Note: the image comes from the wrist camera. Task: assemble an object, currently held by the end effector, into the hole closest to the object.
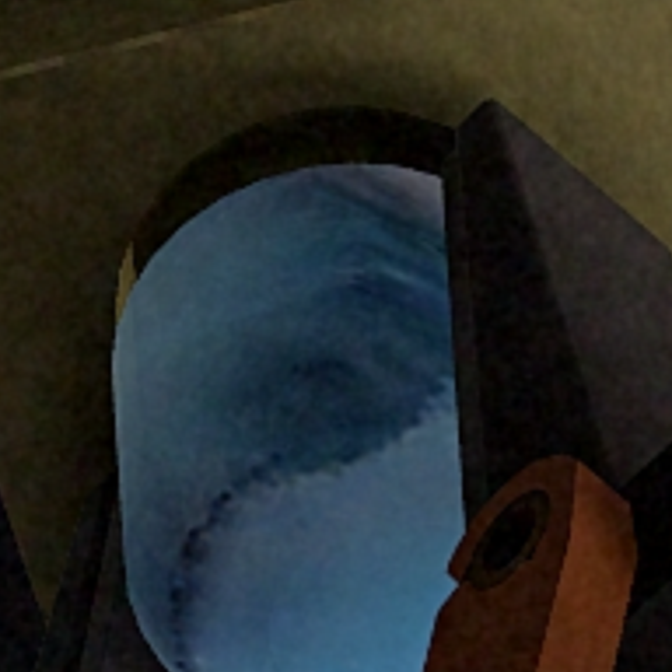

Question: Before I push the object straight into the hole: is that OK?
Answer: No. Swing the object's back end 6° left and 7° to the near side, pivoting on its leading end. Then slide it straight in.

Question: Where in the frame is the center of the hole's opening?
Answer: (345,319)

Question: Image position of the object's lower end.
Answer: (340,360)

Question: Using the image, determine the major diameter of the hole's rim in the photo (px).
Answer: 459 px

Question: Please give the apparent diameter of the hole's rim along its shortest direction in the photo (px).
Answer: 409 px

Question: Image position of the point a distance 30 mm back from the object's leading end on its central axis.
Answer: (390,600)

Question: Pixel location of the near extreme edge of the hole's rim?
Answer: (339,105)

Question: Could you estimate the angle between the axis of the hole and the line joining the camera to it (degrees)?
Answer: 28°

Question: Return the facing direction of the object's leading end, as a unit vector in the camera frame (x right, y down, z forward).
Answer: [-0.10, -0.44, 0.89]

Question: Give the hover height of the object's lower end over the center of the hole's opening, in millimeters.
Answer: 7.6 mm

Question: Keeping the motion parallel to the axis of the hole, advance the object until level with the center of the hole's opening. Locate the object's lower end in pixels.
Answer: (339,318)

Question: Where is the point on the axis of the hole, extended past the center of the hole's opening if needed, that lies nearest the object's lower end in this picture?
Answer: (347,361)
